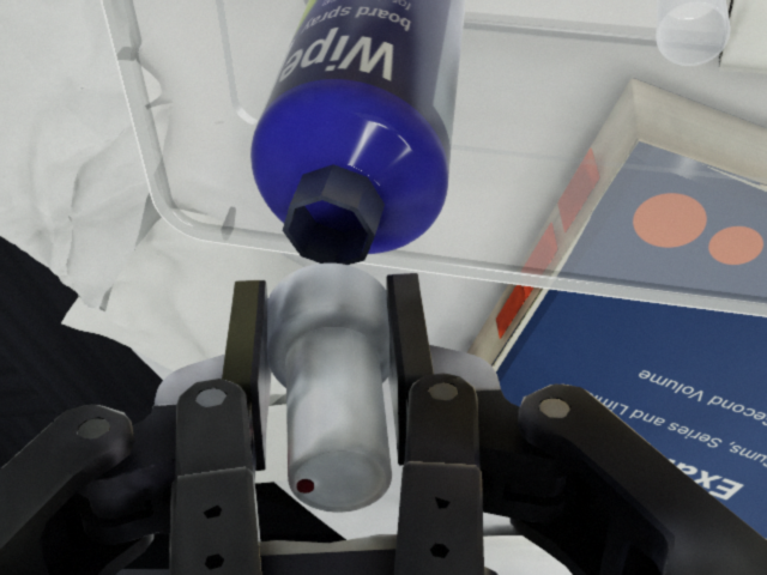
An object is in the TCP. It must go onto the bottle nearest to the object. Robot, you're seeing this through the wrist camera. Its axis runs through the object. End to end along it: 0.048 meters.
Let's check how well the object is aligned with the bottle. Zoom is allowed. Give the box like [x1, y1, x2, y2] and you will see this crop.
[120, 165, 530, 575]
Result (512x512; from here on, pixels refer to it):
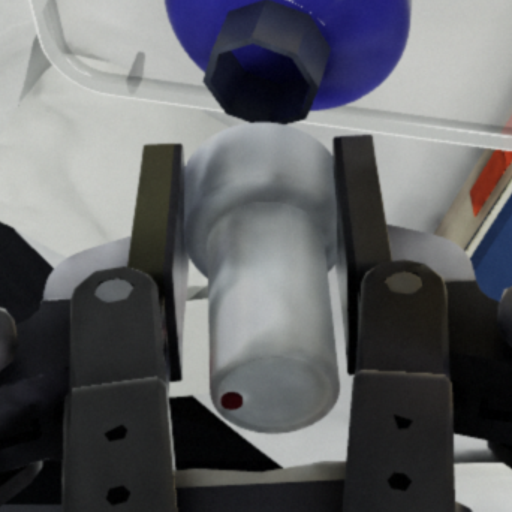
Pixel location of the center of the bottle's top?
(259, 84)
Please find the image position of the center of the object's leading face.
(261, 183)
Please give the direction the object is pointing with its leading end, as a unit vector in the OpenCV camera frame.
[-0.05, -0.62, 0.78]
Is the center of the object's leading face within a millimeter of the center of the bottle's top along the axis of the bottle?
no
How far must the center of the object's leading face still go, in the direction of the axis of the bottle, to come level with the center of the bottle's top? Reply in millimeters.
22.4 mm
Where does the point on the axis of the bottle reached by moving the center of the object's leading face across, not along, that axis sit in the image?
(229, 167)
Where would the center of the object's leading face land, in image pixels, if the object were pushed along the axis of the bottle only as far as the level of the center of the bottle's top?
(290, 100)
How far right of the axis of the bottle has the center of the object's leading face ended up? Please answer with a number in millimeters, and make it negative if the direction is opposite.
6.4
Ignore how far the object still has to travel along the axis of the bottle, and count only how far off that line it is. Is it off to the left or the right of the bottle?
right
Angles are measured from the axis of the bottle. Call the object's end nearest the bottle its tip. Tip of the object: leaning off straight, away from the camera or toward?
Away
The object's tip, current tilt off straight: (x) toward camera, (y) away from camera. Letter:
y
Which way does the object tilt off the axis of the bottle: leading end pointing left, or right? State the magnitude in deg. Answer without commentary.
12 degrees left
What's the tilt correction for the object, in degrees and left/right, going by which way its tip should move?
12° right
